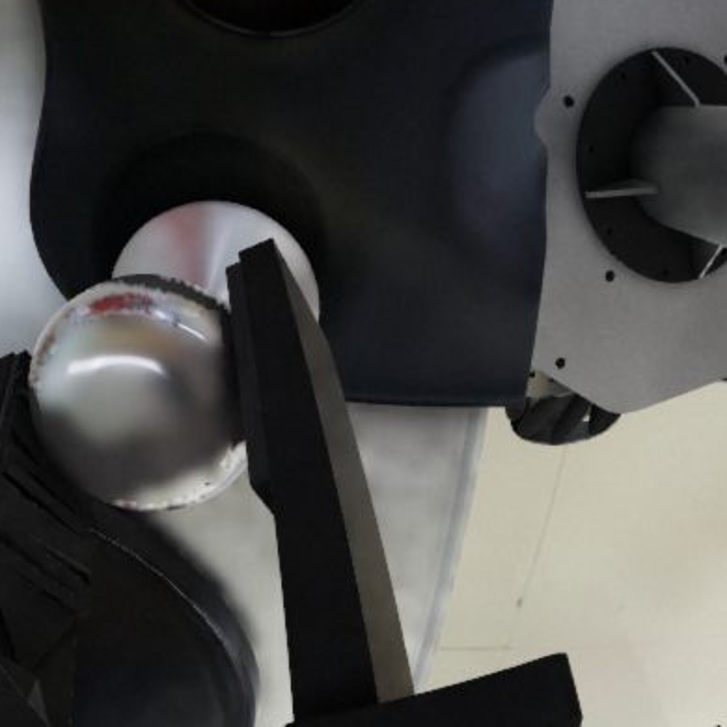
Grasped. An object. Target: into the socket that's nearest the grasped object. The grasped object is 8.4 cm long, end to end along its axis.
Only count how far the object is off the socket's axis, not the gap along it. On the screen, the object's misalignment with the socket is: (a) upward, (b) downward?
(b) downward

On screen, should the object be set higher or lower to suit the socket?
higher

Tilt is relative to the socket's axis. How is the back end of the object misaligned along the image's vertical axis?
Tilted up

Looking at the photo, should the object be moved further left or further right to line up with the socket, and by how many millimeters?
Further left, 2 mm

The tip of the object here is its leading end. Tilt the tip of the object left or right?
Left
